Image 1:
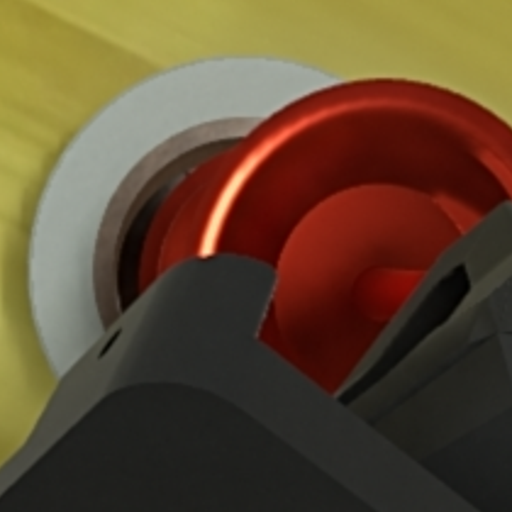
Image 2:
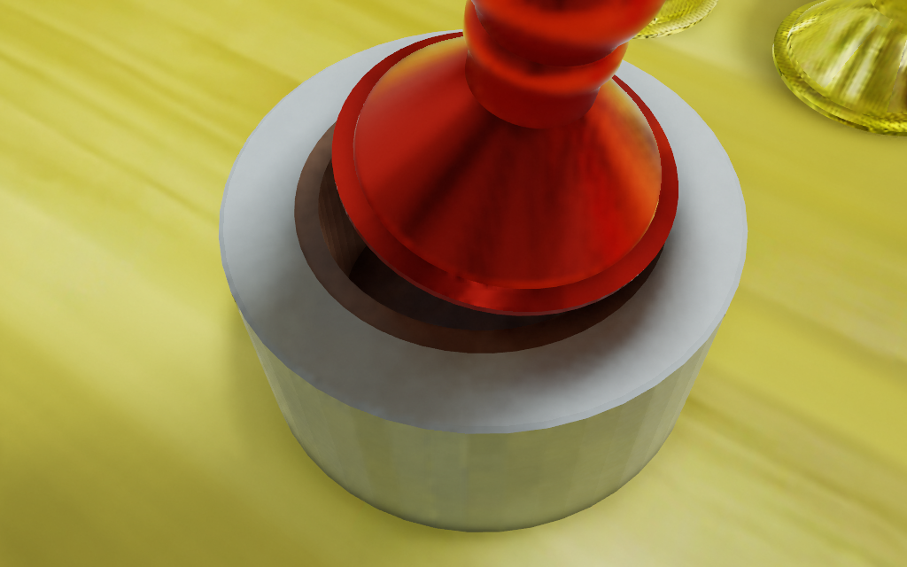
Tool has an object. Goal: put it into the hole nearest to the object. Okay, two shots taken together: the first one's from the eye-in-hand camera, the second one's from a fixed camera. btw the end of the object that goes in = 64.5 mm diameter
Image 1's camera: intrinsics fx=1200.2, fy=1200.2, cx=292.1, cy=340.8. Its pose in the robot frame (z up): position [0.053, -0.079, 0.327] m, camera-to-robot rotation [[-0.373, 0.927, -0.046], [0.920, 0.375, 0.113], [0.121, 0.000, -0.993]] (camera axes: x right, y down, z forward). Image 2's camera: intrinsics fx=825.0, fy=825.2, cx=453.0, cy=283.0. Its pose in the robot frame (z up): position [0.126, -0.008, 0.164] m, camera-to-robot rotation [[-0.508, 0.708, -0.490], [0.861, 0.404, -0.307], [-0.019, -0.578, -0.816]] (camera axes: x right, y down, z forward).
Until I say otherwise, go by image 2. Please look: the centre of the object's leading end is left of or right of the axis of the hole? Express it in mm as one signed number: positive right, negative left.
4.8
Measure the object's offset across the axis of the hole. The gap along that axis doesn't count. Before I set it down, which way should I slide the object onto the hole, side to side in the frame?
Left
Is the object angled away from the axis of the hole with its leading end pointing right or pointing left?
Left
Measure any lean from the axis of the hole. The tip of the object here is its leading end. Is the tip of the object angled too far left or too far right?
Too far left
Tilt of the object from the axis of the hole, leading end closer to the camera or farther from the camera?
Farther
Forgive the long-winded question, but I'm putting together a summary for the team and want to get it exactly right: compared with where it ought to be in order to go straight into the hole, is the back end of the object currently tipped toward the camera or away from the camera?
Toward
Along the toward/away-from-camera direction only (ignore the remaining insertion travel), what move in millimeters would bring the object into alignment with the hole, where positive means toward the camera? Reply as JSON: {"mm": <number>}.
{"mm": -3.6}
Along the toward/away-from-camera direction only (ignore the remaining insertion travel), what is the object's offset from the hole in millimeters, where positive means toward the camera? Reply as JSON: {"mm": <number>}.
{"mm": 3.6}
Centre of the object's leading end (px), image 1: (277, 282)
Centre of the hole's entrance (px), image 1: (250, 272)
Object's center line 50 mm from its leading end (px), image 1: (345, 290)
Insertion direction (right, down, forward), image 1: [-0.12, 0.00, 0.99]
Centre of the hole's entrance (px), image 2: (480, 192)
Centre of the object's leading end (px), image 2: (506, 163)
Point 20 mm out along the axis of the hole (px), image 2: (481, 119)
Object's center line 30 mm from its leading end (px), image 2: (541, 44)
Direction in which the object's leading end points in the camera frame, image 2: [-0.12, 0.49, 0.86]
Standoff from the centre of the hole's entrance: 12.3 mm
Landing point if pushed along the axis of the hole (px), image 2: (504, 206)
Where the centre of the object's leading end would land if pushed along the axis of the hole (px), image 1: (271, 285)
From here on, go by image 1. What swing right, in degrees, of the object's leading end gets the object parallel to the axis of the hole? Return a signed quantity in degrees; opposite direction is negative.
9
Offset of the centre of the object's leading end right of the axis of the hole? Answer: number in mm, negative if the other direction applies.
5.2
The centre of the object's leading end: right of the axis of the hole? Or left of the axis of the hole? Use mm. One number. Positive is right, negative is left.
5.2
